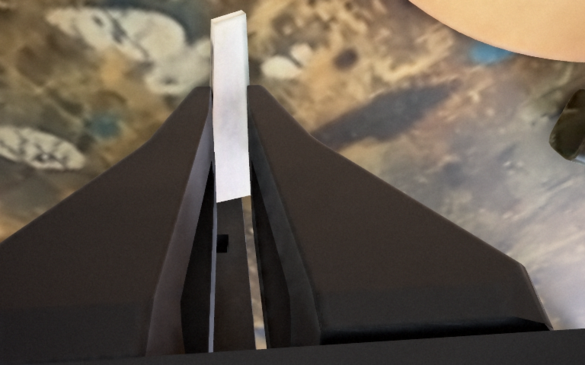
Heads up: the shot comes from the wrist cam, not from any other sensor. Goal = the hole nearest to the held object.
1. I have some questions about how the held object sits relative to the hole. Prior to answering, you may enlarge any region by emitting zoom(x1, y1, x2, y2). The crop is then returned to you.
zoom(120, 0, 380, 260)
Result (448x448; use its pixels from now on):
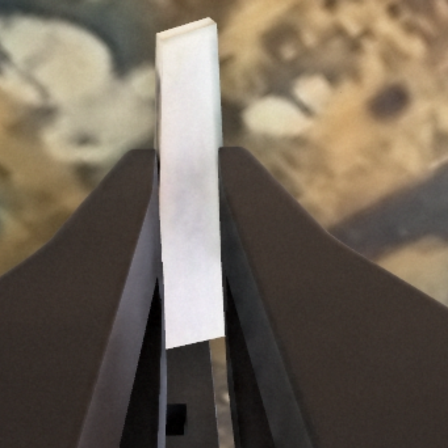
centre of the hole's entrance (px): (138, 419)
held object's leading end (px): (192, 338)
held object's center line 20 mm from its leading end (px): (188, 182)
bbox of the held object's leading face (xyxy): [151, 327, 232, 351]
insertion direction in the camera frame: [-0.12, 0.73, 0.67]
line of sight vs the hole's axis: 42 degrees
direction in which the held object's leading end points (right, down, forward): [-0.03, 0.87, 0.50]
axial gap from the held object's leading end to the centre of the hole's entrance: 15.1 mm
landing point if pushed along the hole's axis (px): (184, 423)
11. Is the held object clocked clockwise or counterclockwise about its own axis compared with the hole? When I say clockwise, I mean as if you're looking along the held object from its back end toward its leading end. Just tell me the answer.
counterclockwise
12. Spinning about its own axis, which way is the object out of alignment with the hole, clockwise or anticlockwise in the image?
It's out anticlockwise.
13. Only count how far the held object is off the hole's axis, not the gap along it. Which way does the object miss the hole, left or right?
right
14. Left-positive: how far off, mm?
-5.8 mm
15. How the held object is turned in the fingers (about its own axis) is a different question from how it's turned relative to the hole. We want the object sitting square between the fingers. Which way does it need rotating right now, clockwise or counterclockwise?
It needs rotating clockwise, by 17°.
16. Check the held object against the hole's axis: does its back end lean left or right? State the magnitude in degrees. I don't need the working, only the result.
5 degrees left
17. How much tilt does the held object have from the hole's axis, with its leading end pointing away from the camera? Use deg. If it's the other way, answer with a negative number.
-13
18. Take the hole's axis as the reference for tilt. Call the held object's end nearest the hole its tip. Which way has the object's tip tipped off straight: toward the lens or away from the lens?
Toward the lens, by 13°.
